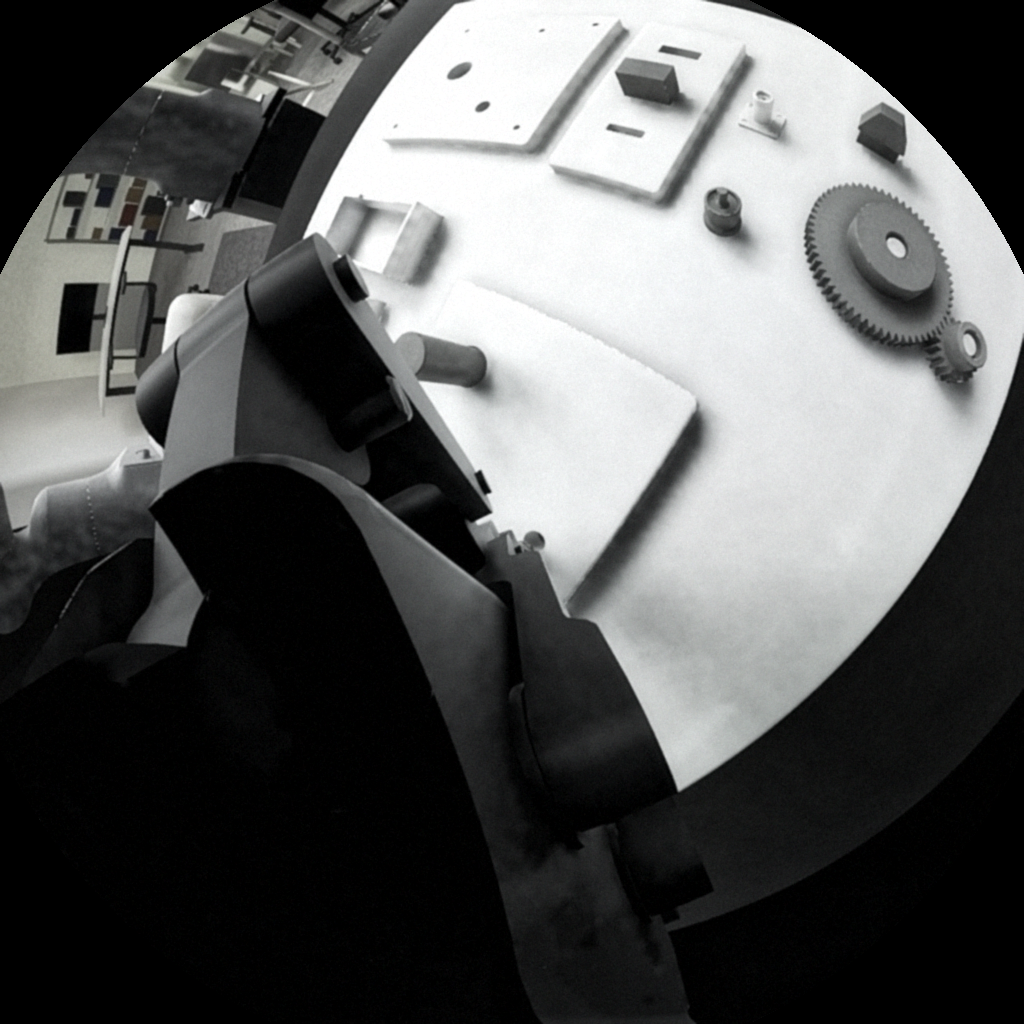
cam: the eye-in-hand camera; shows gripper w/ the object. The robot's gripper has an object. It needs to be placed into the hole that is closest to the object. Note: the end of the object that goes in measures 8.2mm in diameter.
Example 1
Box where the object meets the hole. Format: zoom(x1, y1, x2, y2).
zoom(450, 490, 550, 590)
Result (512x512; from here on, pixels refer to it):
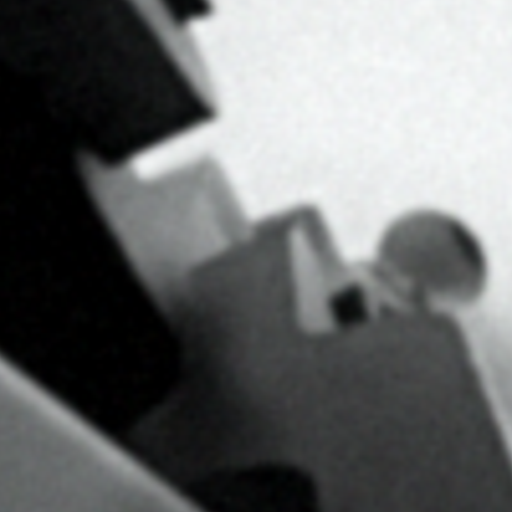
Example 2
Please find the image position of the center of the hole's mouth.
(430, 269)
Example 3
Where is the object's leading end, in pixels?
(375, 308)
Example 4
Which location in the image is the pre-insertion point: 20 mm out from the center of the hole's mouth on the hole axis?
(305, 350)
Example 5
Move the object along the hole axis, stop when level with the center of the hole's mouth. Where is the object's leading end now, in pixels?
(397, 294)
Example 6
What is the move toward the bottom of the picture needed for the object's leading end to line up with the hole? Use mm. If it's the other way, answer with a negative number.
-2.4
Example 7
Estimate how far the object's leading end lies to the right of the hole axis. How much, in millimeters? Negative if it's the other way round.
-2.7
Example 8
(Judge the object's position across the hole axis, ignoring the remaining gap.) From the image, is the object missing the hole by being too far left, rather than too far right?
Yes
